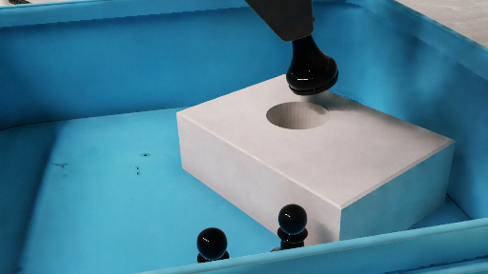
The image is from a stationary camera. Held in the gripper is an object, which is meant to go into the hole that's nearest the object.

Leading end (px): [314, 82]
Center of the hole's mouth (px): [297, 114]
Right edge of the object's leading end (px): [339, 76]
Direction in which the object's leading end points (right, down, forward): [0.32, 0.79, 0.52]
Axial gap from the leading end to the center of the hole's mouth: 8.0 mm
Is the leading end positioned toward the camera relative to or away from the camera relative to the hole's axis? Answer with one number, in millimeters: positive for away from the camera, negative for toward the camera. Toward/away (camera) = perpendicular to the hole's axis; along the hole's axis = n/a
12.0
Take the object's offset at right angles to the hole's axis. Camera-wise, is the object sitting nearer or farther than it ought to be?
farther
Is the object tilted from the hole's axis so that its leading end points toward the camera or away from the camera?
Away
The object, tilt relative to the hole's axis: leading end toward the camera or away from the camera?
Away
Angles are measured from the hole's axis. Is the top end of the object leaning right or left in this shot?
Left.
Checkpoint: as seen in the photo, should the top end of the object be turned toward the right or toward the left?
right
